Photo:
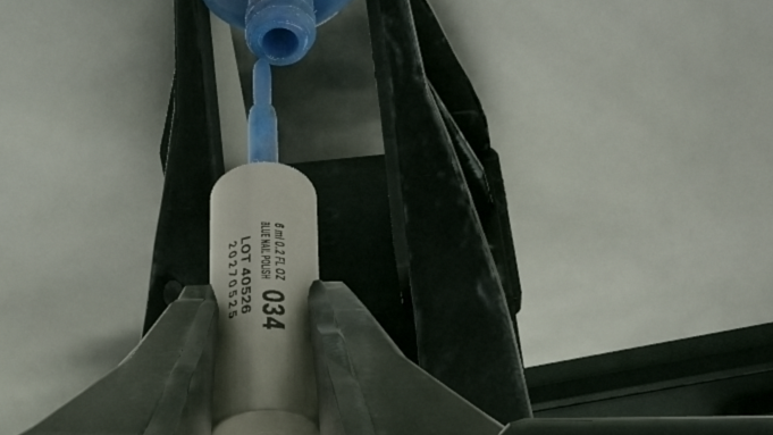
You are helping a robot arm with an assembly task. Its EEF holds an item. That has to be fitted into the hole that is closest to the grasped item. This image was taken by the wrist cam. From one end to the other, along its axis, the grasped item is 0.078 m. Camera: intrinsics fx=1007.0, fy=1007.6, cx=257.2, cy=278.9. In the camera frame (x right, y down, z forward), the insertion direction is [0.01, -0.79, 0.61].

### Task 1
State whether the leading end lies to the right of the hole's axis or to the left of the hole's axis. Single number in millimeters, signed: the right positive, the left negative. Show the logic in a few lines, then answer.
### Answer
Leading end at (261, 61), hole at (280, 42)
Gap along the axis ≈ 1.1 mm
Pushed straight in, it lands at (261, 57)
Its miss has a component of 18.0 px to the left
Scale that way ≈ 5.59 px/mm
Offset = 18.0 / 5.59 = 3.2 mm
Answer: -3.2

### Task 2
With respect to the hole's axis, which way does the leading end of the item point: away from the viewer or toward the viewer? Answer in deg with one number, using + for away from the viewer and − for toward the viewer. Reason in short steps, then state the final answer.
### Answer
If it were straight, the item would be seen about 40° from end-on
It's seen about 38° from end-on
Its tail end leans 40 - 38 = 2° toward the viewer, so its leading end points away from the viewer
Answer: 2

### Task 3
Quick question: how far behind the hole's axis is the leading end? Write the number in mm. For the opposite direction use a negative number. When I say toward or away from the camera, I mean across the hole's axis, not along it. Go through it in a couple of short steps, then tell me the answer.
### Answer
Leading end at (261, 61), hole at (280, 42)
Gap along the axis ≈ 1.1 mm
Pushed straight in, it lands at (261, 57)
Its miss has a component of 14.8 px away from the viewer
Scale that way ≈ 4.42 px/mm
Offset = 14.8 / 4.42 = 3.3 mm
Answer: 3.3

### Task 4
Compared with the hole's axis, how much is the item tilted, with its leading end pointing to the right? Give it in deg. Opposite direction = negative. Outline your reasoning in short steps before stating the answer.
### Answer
Leading end at (261, 61)
50 mm back along its center line: (264, 276)
If it were straight, that would be at (257, 283)
The difference has a component of 6.4 px to the right
At about 6.73 px/mm, that's 6.4 / 6.73 = 1.0 mm
Its tail end leans asin(1.0 / 50) = 1° that way, so its leading end points to the left
Answer: -1
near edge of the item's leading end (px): (261, 55)
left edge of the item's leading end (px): (254, 61)
